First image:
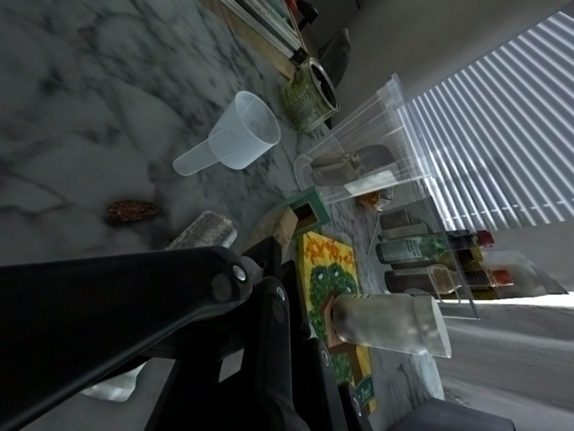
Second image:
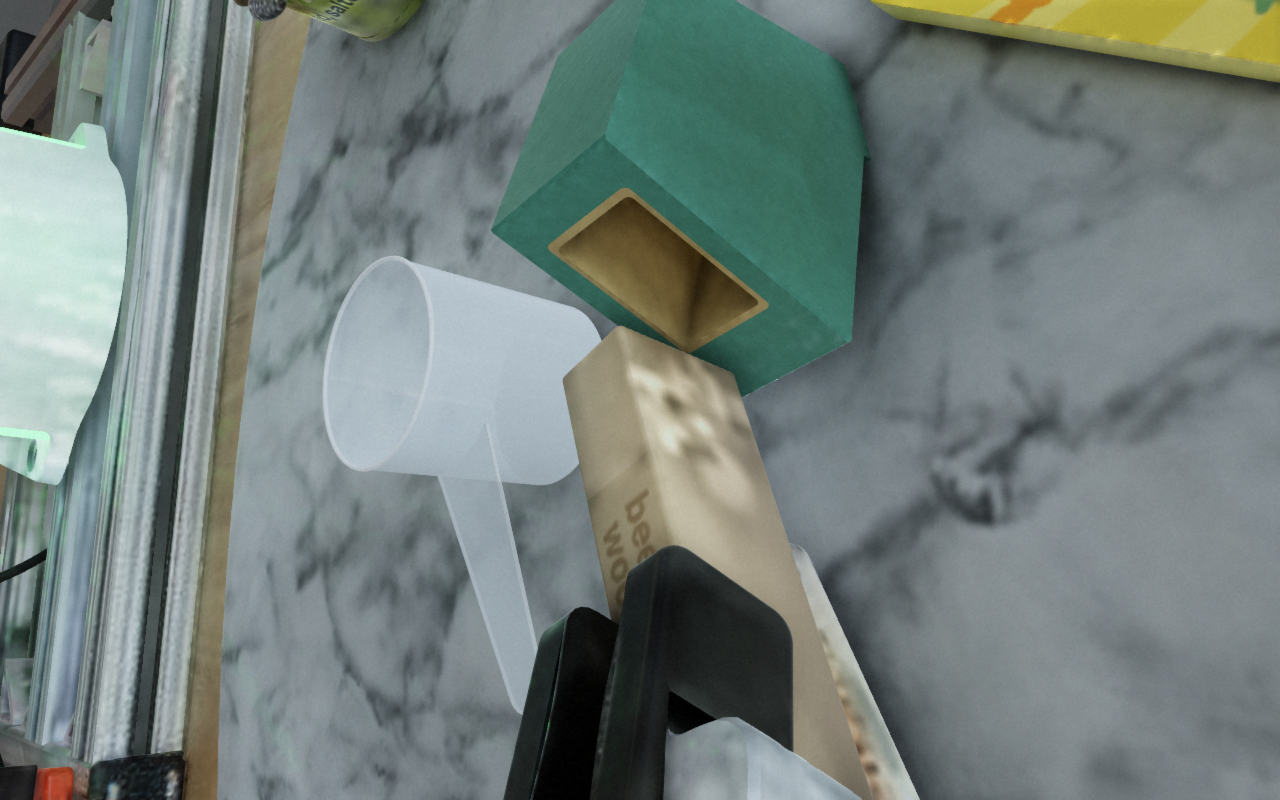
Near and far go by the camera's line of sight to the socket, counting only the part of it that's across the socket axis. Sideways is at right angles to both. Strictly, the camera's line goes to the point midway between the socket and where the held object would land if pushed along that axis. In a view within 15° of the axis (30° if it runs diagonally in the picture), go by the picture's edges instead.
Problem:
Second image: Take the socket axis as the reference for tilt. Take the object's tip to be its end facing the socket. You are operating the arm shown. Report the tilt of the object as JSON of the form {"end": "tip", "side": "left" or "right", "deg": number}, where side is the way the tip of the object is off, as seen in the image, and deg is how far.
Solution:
{"end": "tip", "side": "left", "deg": 21}
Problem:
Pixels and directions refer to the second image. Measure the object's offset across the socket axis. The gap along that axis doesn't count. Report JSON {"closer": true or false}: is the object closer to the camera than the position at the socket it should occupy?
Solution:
{"closer": false}
